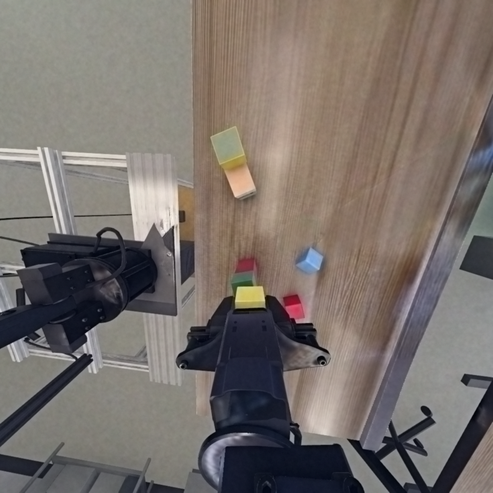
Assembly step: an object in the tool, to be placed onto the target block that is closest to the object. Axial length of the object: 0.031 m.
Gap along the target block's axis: 24 mm
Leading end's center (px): x=250, y=297
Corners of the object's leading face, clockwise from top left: x=237, y=286, x=262, y=285, x=262, y=308, x=238, y=309
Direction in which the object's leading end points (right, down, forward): [0.02, -0.21, 0.98]

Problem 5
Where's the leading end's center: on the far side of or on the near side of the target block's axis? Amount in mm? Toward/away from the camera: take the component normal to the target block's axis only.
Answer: 7 mm to the near side

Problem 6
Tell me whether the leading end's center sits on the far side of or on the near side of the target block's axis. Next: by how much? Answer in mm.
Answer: 7 mm to the near side
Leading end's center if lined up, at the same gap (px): x=241, y=301

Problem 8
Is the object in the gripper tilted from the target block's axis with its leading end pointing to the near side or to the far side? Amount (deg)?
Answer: 2° to the far side

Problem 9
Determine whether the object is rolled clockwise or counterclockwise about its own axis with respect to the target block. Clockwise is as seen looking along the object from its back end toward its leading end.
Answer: Clockwise

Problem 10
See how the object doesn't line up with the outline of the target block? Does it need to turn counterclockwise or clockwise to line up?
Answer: counterclockwise
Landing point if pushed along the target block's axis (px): x=251, y=287
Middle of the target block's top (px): x=243, y=291
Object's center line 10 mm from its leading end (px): x=250, y=302
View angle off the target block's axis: 30°
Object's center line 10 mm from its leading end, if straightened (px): x=249, y=302
